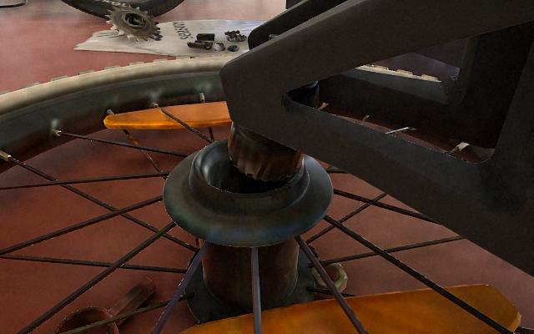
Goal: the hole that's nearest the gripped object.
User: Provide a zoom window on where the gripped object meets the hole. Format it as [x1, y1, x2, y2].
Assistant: [160, 40, 430, 310]
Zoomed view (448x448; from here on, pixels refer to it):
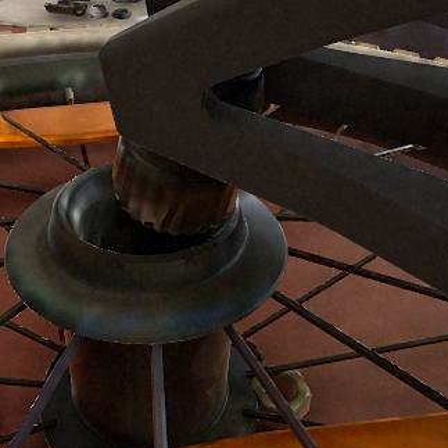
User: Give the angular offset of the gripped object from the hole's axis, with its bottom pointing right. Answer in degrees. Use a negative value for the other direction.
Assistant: -10
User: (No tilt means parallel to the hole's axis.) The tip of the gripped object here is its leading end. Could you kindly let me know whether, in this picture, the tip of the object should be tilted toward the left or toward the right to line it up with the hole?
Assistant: The tip should be tilted toward the right.
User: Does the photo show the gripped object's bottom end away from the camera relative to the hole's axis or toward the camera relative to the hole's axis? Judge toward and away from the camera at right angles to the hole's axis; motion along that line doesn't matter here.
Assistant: Toward
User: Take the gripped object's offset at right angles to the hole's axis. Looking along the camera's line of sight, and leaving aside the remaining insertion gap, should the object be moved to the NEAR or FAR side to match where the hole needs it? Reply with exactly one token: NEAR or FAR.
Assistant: FAR
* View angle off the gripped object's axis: 49°
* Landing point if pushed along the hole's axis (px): (171, 213)
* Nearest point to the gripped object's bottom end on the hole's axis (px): (147, 183)
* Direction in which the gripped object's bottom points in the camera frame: [-0.20, 0.71, 0.68]
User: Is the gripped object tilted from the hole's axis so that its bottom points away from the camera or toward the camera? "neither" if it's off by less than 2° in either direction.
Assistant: Away
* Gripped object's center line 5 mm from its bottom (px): (176, 176)
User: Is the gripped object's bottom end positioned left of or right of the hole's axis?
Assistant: Right
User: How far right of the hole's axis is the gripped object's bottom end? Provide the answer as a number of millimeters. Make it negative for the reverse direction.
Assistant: 4.9
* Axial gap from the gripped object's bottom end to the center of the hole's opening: 4.1 mm
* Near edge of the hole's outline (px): (145, 253)
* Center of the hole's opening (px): (147, 200)
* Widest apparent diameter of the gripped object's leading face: 118 px
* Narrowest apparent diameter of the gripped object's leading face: 78 px
